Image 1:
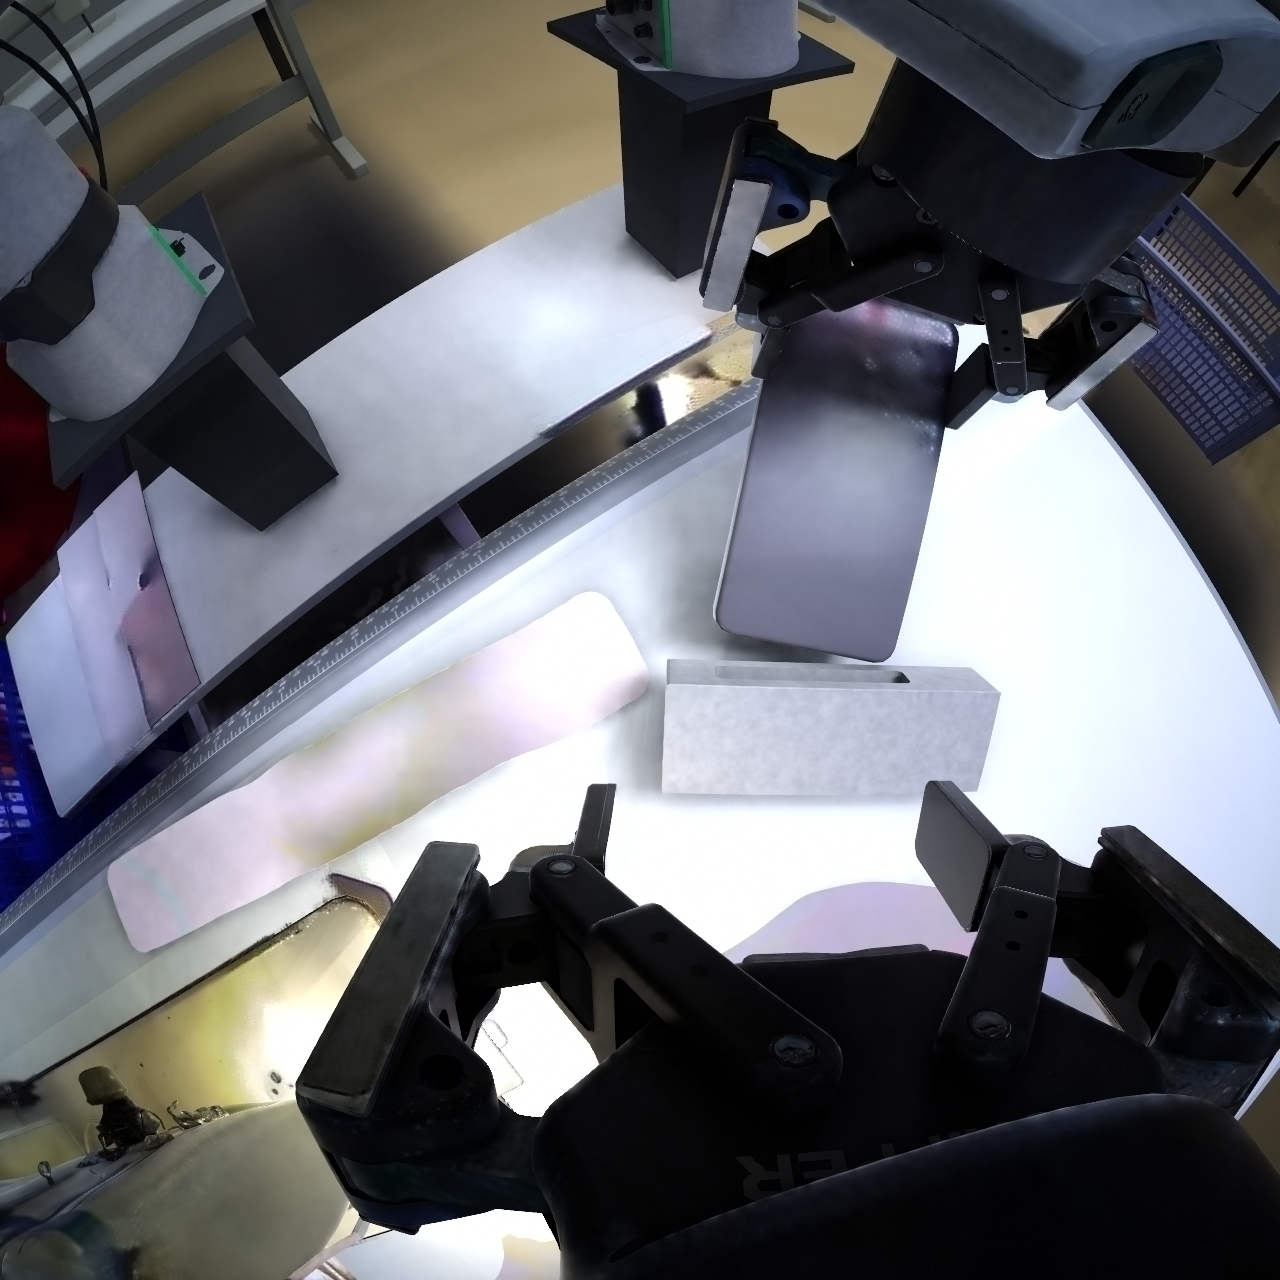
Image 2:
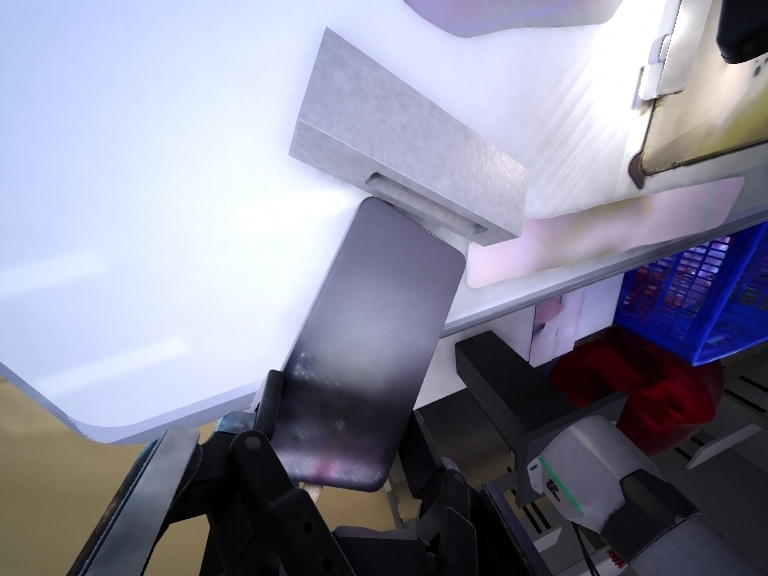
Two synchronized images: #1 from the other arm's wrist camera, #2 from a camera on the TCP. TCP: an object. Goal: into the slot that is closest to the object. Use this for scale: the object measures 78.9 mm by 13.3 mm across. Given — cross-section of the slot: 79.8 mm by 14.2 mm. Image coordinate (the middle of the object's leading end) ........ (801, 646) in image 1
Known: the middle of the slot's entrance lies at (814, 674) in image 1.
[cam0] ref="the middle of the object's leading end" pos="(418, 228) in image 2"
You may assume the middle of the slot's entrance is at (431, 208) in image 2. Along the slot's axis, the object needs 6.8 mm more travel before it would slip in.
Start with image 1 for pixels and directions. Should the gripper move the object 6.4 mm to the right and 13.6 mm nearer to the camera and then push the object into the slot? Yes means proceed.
No. Tilt the object's back end 8° to the left and 7° nearer to the camera, pivoting on its leading end. Then make that move, and guide it straight in.

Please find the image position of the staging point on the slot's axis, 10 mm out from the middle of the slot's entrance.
(816, 651)

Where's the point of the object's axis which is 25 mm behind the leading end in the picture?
(815, 588)

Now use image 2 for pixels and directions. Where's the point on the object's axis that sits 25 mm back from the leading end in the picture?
(403, 264)

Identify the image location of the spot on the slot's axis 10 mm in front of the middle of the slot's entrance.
(428, 224)

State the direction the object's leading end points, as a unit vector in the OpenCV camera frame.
[0.38, -0.91, 0.17]

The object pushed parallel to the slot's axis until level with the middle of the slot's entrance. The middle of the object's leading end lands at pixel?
(420, 218)

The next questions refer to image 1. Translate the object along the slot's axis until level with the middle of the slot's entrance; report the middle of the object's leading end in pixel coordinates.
(800, 662)

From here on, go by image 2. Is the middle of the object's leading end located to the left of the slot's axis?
Yes

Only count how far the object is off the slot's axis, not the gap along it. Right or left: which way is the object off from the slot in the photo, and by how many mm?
Left, 5.2 mm
